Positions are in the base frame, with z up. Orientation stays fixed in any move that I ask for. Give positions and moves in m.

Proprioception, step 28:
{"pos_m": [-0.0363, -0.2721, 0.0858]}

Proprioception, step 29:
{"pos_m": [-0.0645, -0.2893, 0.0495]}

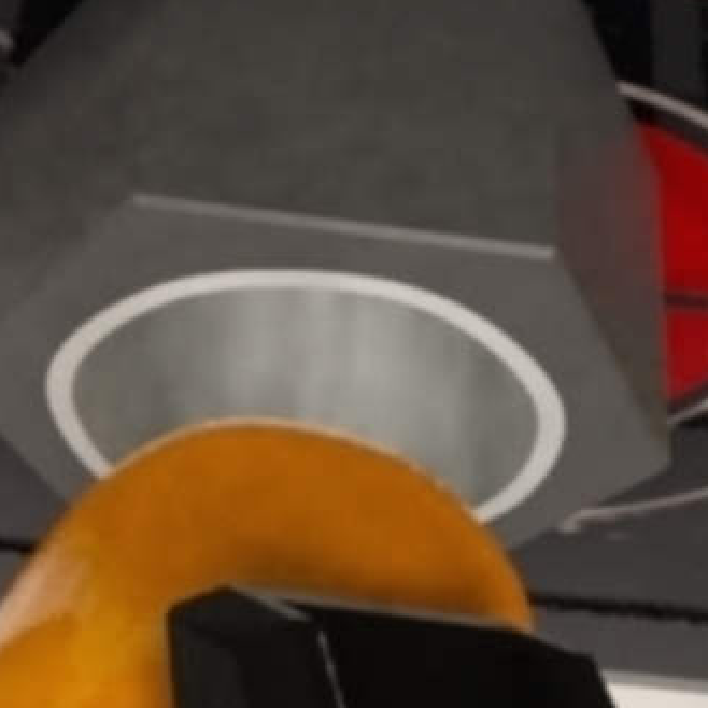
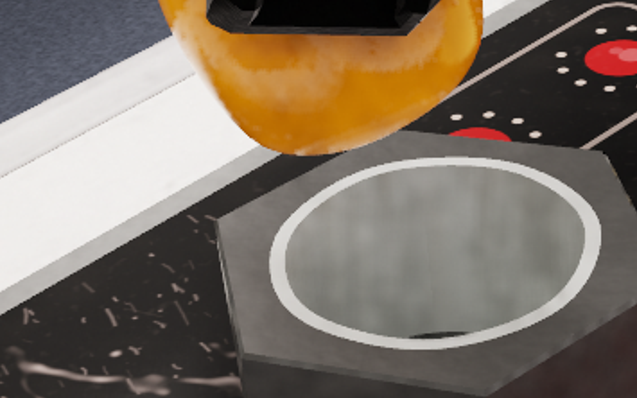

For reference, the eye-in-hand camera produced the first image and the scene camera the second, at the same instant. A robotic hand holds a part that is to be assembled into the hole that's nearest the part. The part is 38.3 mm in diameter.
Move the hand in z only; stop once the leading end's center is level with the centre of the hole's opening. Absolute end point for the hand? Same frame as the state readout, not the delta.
[-0.0645, -0.2893, 0.0312]
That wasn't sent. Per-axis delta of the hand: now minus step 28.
[-0.0282, -0.0172, -0.0363]
